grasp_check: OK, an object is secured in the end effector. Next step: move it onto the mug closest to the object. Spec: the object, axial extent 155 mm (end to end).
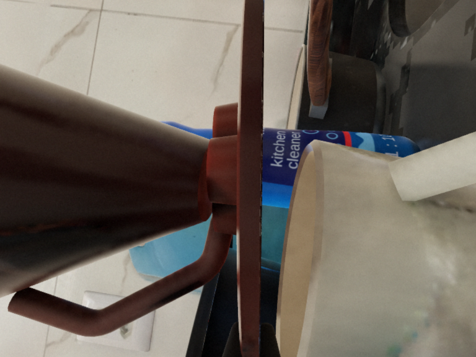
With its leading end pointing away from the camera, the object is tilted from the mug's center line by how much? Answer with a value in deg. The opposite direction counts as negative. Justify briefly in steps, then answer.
If it were straight, the object would be seen about 90° from end-on
It's seen about 90° from end-on
Its tail end leans 90 - 90 = 0°
So: 0

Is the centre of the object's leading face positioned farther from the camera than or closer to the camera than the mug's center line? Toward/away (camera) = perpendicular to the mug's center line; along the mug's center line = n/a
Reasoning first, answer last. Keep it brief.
Leading end at [262, 169], mug at [292, 259]
Gap along the axis ≈ 15.0 mm
Pushed straight on, it lands at [301, 174]
Its miss has a component of 1.6 px farther from the camera
Scale that way ≈ 0.32 px/mm
Offset = 1.6 / 0.32 = 5.0 mm
So: Farther

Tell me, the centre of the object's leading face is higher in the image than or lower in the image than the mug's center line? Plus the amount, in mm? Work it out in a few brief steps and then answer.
Leading end at [262, 169], mug at [292, 259]
Gap along the axis ≈ 15.0 mm
Pushed straight on, it lands at [301, 174]
Its miss has a component of 85.4 px up in the image
Scale that way ≈ 2.73 px/mm
Offset = 85.4 / 2.73 = 31.3 mm
So: Higher, 31.3 mm

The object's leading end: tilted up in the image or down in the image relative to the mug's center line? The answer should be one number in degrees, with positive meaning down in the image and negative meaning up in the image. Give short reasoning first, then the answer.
Leading end at [262, 169]
50 mm back along its center line: [134, 167]
If it were straight, that would be at [135, 152]
The difference has a component of 15.2 px down in the image
At about 2.54 px/mm, that's 15.2 / 2.54 = 6.0 mm
Its tail end leans asin(6.0 / 50) = 7° that way, so its leading end points up in the image
So: -7

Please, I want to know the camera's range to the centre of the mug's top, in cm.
12.8 cm

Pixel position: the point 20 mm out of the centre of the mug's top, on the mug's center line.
[236, 251]

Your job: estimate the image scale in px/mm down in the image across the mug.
2.8

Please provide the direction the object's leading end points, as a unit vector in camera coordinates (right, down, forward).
[1.00, 0.01, -0.07]
